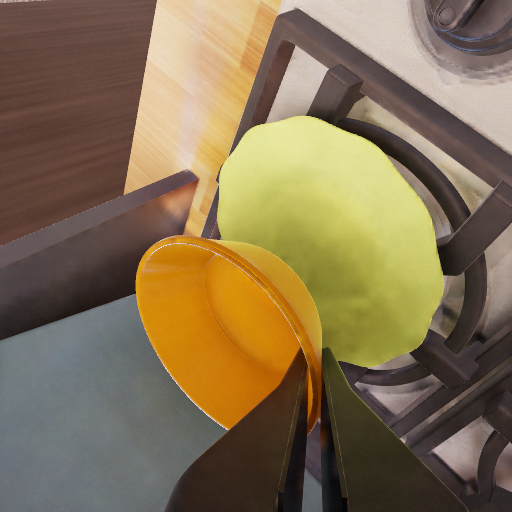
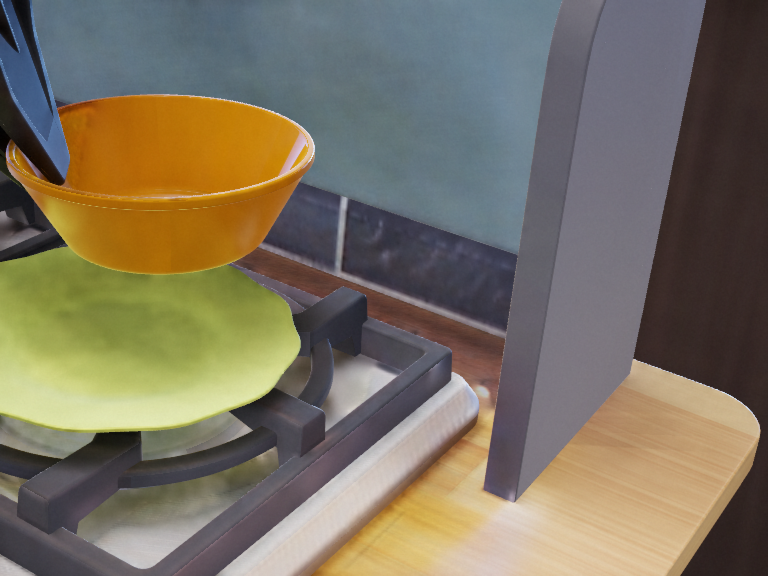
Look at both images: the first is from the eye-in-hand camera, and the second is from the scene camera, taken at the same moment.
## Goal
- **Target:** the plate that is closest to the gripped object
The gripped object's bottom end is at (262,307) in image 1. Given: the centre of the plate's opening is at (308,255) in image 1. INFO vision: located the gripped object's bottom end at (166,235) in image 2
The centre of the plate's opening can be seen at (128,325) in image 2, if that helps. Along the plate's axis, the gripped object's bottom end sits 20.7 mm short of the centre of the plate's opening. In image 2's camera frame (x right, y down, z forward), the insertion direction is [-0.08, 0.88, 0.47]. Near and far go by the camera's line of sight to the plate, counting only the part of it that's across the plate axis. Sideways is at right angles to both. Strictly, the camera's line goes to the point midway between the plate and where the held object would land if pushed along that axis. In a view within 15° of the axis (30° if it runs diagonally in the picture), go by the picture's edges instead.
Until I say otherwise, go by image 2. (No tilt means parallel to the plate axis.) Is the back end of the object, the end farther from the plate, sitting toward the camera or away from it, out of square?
Away from it
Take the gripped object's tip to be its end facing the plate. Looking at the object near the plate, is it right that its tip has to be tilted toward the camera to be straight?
No
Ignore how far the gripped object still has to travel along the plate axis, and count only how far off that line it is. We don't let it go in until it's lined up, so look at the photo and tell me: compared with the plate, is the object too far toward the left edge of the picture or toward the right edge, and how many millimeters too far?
Toward the right edge, 10.2 mm
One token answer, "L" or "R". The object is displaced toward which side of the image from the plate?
R
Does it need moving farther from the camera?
No.
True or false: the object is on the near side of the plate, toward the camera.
False
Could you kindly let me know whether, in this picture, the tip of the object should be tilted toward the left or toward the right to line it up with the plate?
The tip should be tilted toward the left.
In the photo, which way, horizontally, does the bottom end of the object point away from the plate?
Right
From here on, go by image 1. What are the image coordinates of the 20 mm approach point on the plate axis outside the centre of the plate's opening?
(276,277)
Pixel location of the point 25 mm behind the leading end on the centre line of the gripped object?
(218,344)
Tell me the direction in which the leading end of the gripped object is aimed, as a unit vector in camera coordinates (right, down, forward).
[0.60, -0.44, 0.67]
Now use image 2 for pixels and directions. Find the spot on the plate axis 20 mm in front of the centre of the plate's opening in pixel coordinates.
(127,258)
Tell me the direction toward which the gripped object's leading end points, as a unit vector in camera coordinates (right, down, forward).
[-0.04, 0.90, 0.43]
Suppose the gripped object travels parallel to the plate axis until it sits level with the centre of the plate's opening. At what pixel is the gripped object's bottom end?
(166,302)
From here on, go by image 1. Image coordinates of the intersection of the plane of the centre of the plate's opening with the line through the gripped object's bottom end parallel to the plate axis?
(294,283)
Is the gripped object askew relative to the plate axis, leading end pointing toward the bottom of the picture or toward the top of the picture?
up
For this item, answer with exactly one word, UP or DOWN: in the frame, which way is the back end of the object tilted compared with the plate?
DOWN
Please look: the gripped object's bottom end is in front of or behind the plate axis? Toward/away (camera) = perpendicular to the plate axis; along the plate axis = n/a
behind
